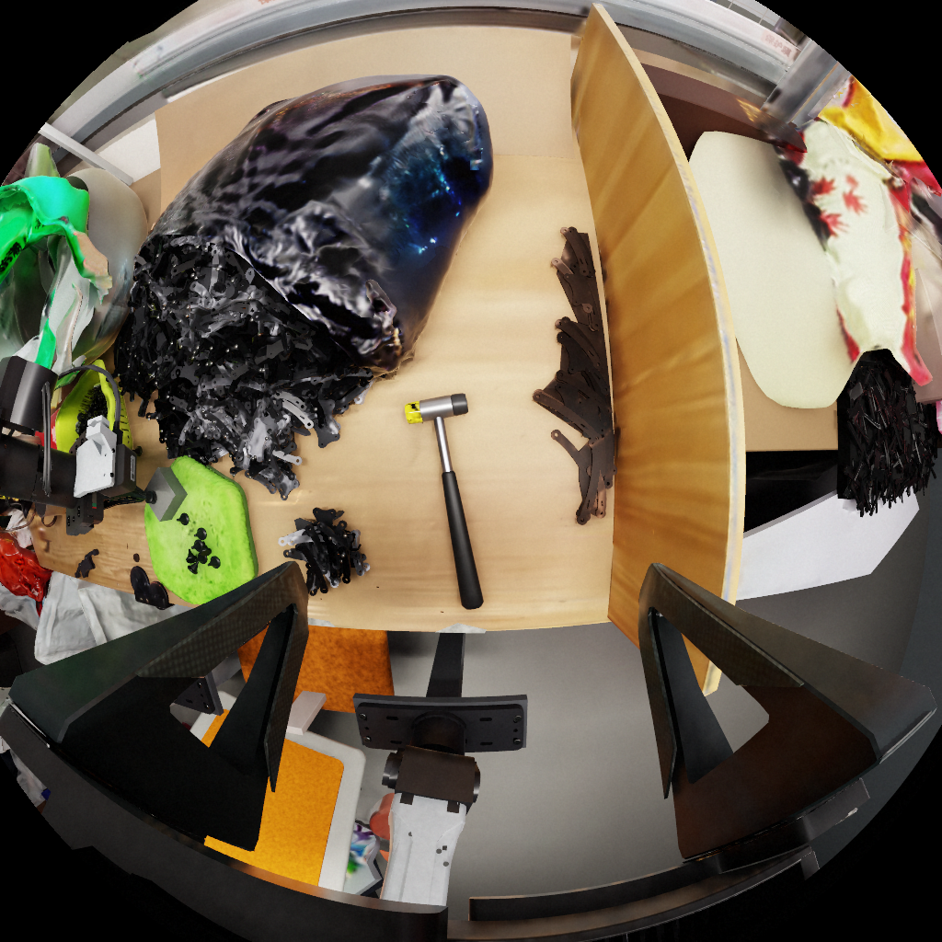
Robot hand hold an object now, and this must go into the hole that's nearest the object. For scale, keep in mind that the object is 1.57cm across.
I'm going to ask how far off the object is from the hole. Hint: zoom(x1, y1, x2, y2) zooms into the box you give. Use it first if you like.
zoom(100, 450, 200, 550)
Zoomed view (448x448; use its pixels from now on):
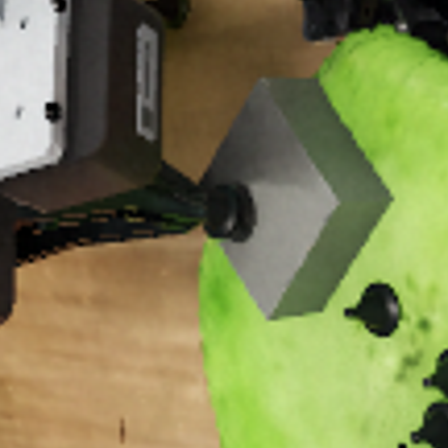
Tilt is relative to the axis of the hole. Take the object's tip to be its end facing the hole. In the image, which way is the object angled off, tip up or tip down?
Tip down
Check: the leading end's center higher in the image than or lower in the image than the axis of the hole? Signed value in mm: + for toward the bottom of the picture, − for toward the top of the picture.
0
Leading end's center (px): (225, 213)
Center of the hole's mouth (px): (237, 212)
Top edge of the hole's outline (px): (235, 181)
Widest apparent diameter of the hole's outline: 63 px
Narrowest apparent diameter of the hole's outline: 37 px
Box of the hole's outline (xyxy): [219, 181, 256, 243]
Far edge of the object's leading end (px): (208, 214)
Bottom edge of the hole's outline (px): (240, 244)
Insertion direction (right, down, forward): [0.01, 0.00, 1.00]
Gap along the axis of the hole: 5 mm
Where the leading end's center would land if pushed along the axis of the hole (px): (237, 213)
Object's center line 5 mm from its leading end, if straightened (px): (213, 214)
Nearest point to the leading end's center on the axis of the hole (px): (226, 213)
